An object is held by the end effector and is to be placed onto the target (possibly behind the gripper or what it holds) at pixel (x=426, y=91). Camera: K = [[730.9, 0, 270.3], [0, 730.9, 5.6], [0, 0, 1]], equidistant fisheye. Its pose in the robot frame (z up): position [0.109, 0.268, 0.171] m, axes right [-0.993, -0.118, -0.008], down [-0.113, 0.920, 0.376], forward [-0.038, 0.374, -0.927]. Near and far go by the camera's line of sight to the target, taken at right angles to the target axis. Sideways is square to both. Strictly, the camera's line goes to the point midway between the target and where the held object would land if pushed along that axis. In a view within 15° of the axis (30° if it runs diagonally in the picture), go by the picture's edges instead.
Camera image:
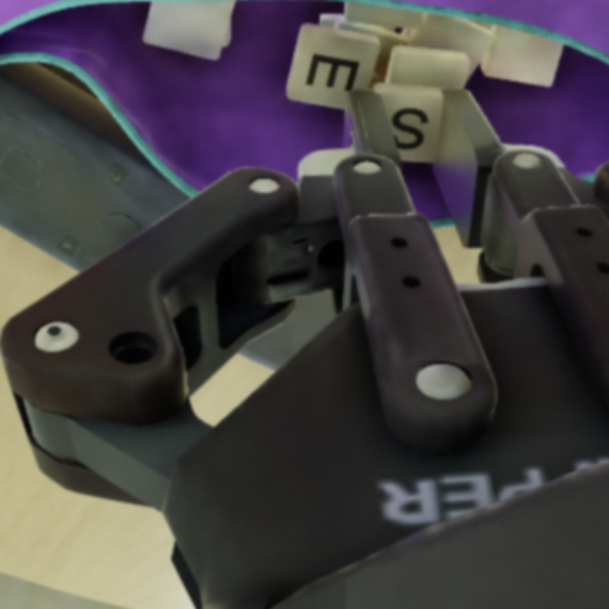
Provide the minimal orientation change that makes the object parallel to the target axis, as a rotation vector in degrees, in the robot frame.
[0, 0, 0]

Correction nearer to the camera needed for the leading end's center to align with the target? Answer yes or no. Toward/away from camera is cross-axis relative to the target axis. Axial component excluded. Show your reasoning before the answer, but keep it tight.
Leading end at (405, 119), target at (426, 91)
Gap along the axis ≈ 2.3 mm
Pushed straight on, it lands at (404, 114)
Its miss has a component of 14.0 px further from the camera
Scale that way ≈ 3.54 px/mm
Offset = 14.0 / 3.54 = 4.0 mm
=> Yes

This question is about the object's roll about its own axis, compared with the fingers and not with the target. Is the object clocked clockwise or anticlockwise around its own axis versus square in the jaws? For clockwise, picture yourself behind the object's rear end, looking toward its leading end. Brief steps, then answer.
Across its leading end, its midline runs from (367, 116) to (443, 121)
Square in the fingers, that would run from (366, 119) to (443, 118)
So it's rolled about 5° clockwise
=> Clockwise

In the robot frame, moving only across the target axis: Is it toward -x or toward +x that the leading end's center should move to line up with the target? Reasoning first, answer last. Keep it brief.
Move to the right ≈ 6.7 mm, along [-0.88, -0.47, 0.00]
Move further from the camera ≈ -3.9 mm, along [-0.47, 0.88, 0.00]
x: 6.7 × -0.88 + -3.9 × -0.47 = -4.1 mm
=> -x

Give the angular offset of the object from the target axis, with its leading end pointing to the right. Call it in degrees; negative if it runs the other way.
0

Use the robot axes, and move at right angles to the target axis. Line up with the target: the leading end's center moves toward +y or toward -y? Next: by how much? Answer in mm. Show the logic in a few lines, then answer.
Move to the right ≈ 6.7 mm, along [-0.88, -0.47, 0.00]
Move further from the camera ≈ -3.9 mm, along [-0.47, 0.88, 0.00]
y: 6.7 × -0.47 + -3.9 × 0.88 = -6.6 mm
=> 6.6 mm -y

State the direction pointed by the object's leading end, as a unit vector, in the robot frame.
[0.00, -0.01, -1.00]

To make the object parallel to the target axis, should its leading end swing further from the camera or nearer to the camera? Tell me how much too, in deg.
0°

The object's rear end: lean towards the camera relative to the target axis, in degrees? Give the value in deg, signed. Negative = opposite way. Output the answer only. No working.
0

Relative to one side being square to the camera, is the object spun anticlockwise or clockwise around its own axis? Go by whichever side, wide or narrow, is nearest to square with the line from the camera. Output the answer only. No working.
Clockwise

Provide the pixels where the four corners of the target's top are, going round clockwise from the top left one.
(395, 52), (472, 60), (454, 128), (380, 122)

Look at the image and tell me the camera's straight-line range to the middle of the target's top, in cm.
17.6 cm

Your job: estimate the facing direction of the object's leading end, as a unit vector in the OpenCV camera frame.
[0.01, -0.38, 0.92]

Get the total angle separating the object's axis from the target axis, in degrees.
0
